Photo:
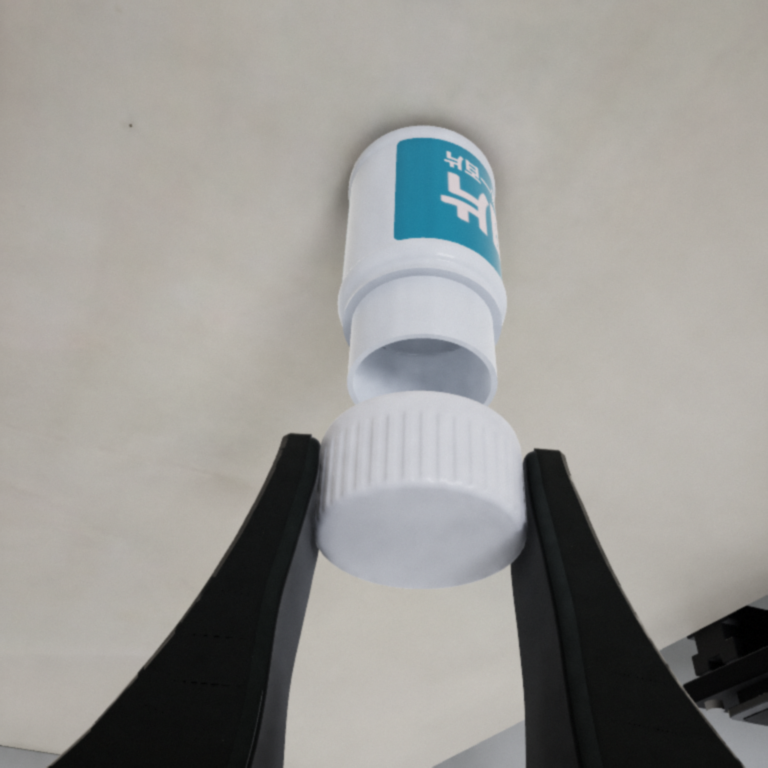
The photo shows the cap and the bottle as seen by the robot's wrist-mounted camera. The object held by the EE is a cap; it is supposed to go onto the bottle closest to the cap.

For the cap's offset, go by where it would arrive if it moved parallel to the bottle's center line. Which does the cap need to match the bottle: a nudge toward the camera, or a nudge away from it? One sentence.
It needs a nudge away from the camera.
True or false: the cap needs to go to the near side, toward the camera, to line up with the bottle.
False
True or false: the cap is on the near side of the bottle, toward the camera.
True
